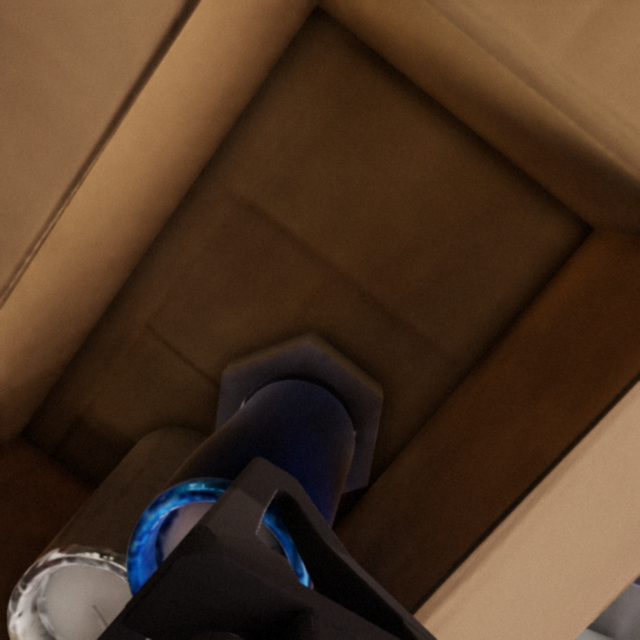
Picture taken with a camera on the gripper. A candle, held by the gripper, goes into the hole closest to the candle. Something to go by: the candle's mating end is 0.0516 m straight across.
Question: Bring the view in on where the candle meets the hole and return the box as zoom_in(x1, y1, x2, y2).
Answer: zoom_in(220, 320, 480, 580)
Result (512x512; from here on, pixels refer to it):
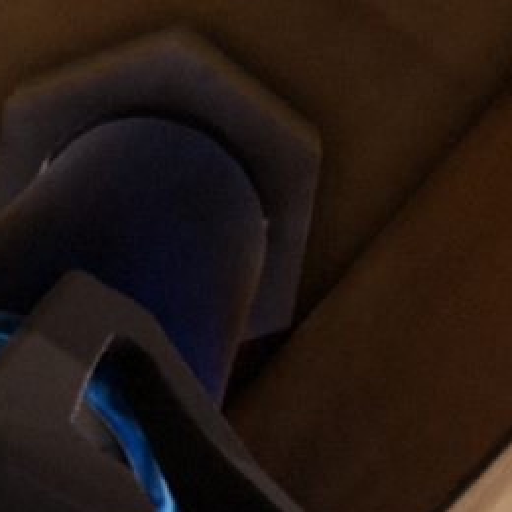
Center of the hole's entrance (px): (148, 217)
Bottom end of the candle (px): (150, 228)
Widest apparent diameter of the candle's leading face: 232 px
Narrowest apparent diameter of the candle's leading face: 214 px
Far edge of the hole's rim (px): (119, 321)
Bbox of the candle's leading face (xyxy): [39, 117, 264, 337]
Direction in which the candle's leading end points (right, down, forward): [0.16, -0.17, 0.97]
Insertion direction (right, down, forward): [0.07, -0.21, 0.98]
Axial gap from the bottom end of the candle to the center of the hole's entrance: 8 mm
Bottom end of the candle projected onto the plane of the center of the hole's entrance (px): (154, 215)
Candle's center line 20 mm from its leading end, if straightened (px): (139, 266)

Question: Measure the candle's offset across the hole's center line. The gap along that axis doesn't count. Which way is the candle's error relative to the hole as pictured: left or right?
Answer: Right

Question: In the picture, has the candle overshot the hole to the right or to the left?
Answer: It has overshot to the right.

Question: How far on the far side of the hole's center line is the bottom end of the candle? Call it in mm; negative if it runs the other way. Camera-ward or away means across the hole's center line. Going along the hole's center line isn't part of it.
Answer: -1

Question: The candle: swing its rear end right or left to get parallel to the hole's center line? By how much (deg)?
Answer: 6 degrees right

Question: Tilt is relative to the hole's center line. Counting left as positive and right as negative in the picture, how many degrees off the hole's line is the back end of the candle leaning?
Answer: 6°
